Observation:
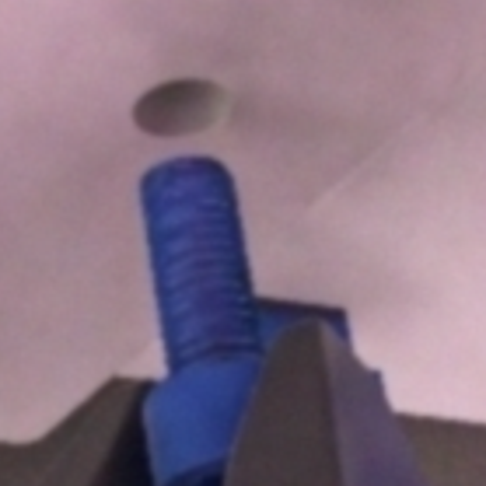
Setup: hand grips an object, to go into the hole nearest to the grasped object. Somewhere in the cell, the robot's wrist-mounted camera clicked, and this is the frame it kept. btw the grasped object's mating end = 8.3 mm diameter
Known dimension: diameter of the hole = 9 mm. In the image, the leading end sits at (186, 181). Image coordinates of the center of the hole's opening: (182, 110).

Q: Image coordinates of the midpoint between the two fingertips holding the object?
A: (251, 368)

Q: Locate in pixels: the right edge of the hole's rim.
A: (231, 101)

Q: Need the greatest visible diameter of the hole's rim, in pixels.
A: 98 px

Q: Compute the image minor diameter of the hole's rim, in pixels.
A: 56 px

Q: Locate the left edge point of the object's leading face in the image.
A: (138, 189)

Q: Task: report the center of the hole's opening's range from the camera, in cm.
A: 13.5 cm

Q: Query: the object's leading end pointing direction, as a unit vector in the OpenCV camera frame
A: [-0.15, -0.85, 0.50]

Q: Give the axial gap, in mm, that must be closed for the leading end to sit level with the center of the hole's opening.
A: 9.1 mm

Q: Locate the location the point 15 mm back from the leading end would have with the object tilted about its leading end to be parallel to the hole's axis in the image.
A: (211, 334)

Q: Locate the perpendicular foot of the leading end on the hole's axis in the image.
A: (196, 193)

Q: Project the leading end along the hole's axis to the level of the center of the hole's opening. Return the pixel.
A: (171, 96)

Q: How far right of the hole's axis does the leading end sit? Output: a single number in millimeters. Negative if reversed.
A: -0.8

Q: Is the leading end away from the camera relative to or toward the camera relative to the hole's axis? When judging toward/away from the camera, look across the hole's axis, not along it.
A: toward

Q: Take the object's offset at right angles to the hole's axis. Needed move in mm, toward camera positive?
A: -2.4 mm

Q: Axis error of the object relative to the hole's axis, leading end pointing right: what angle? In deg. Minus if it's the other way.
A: -0.5
